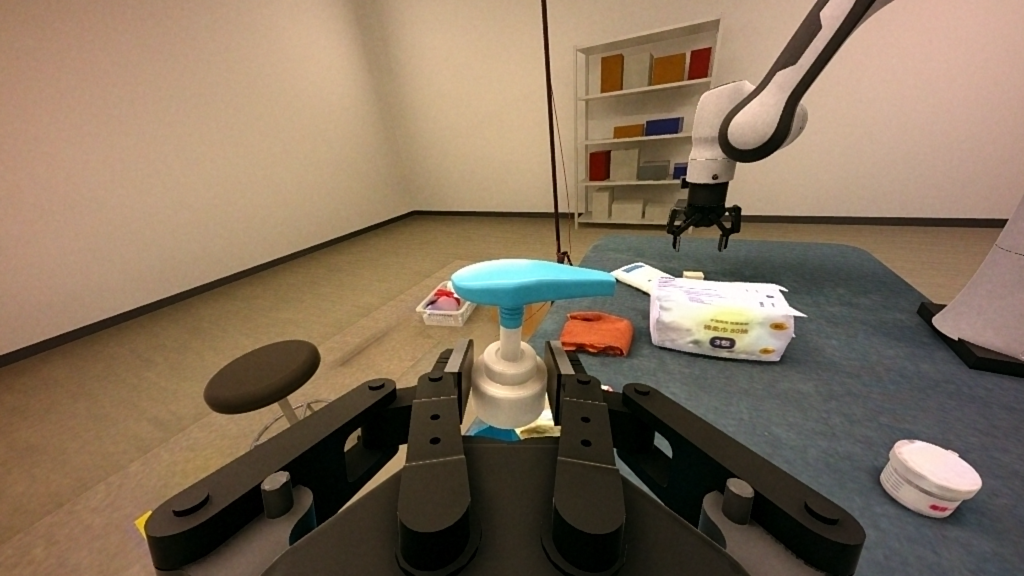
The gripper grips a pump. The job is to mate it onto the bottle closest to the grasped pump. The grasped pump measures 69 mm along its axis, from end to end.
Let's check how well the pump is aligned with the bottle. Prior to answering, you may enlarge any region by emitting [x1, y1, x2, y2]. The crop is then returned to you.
[300, 200, 640, 540]
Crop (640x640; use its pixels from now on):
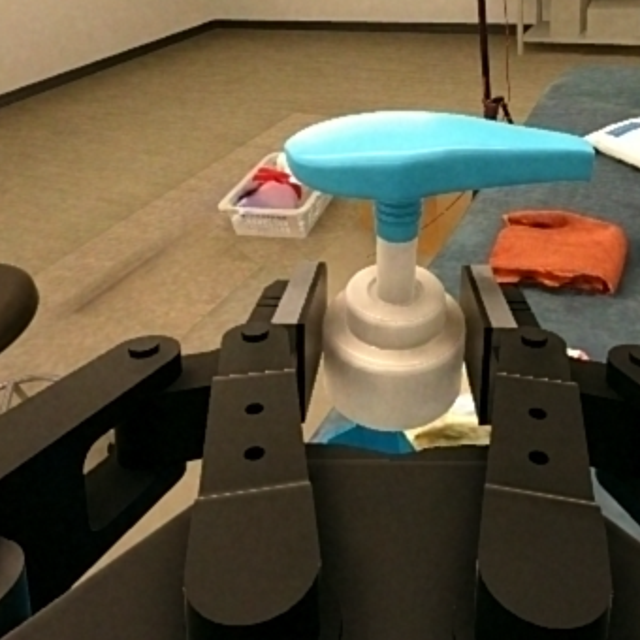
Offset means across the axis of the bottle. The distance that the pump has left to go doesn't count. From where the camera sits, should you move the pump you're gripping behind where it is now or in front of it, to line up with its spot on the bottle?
In front
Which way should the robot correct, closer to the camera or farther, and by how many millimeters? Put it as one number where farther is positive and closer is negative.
-7 mm
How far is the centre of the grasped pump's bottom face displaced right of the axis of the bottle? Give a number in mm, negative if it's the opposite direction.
+11
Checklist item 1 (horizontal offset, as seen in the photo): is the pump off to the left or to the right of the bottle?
Right
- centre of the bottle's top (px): (363, 465)
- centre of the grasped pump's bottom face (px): (392, 374)
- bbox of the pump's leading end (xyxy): [323, 327, 461, 431]
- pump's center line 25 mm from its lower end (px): (395, 295)
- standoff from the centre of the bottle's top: 23 mm
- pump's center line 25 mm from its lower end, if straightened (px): (382, 296)
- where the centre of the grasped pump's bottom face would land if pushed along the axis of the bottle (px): (401, 436)
